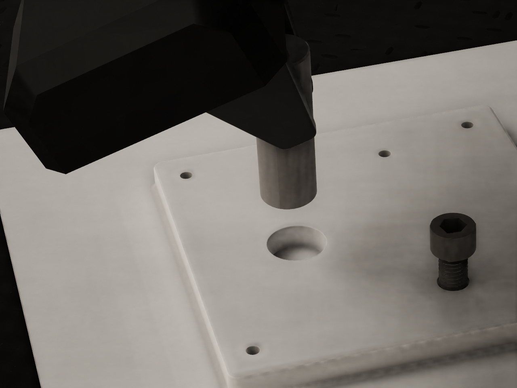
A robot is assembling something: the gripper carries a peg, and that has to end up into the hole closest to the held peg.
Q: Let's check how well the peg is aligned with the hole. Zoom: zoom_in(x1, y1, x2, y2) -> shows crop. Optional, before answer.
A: zoom_in(190, 110, 410, 330)
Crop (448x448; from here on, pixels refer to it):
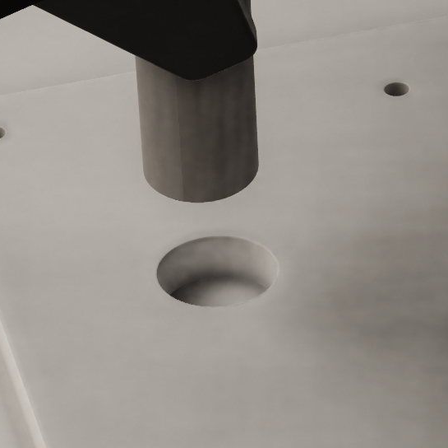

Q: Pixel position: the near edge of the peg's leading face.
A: (203, 205)

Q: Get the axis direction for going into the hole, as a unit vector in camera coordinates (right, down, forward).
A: [0.06, 0.83, 0.56]

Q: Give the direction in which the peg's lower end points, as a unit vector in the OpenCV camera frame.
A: [0.06, 0.78, 0.62]

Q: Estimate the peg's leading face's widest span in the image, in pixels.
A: 116

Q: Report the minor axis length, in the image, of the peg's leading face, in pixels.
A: 72

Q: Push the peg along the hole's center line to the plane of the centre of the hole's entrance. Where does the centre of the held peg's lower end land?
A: (208, 294)

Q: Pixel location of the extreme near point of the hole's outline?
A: (219, 305)

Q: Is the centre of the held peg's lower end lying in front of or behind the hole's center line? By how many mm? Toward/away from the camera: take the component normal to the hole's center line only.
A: 6 mm in front

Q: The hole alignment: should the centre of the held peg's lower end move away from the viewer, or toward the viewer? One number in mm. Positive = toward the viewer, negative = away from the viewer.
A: -6

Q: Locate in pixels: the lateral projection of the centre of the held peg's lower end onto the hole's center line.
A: (209, 145)

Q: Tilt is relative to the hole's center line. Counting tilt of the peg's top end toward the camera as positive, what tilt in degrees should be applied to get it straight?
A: -5°

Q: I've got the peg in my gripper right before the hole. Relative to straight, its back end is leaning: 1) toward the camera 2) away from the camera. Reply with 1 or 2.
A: 1

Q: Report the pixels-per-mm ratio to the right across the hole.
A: 7.0

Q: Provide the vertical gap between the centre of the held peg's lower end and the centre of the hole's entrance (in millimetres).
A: 22

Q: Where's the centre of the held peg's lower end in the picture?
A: (201, 168)

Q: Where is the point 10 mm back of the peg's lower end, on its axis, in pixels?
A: (197, 111)
